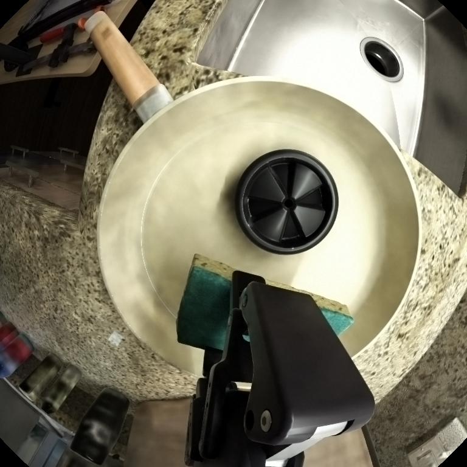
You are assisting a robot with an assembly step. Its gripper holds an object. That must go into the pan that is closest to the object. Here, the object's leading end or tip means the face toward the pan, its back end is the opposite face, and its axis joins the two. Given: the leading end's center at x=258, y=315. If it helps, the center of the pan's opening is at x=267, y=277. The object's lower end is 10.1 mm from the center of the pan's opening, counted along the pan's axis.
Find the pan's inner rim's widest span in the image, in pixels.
320 px
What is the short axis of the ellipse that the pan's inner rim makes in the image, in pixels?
304 px
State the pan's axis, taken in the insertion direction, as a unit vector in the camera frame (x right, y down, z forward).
[0.07, -0.26, 0.96]
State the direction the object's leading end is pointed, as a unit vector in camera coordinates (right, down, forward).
[0.13, -0.38, 0.92]
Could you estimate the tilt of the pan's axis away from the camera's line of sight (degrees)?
27 degrees
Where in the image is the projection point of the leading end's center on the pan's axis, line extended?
x=268, y=284
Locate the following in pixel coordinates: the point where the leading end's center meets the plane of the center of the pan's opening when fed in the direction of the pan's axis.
x=257, y=308
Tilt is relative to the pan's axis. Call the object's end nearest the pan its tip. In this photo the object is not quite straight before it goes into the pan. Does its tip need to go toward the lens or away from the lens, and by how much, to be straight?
Away from the lens, 7°
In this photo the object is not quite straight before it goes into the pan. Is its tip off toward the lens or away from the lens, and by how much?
Toward the lens, 7°
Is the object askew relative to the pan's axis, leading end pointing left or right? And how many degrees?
right, 5 degrees
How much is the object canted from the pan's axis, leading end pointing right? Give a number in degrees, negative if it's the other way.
+5
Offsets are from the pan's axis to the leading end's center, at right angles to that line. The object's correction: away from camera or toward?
Toward the camera.
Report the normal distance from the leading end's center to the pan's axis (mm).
28.2 mm
